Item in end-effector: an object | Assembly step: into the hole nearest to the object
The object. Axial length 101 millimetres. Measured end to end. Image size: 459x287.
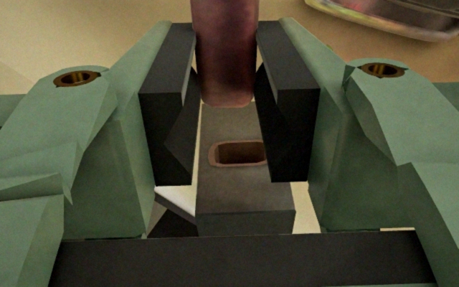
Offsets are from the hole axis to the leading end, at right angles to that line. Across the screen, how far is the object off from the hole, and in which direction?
3.8 mm to the left
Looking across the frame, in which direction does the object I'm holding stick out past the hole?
To the left.
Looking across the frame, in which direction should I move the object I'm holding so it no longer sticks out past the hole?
To the right.
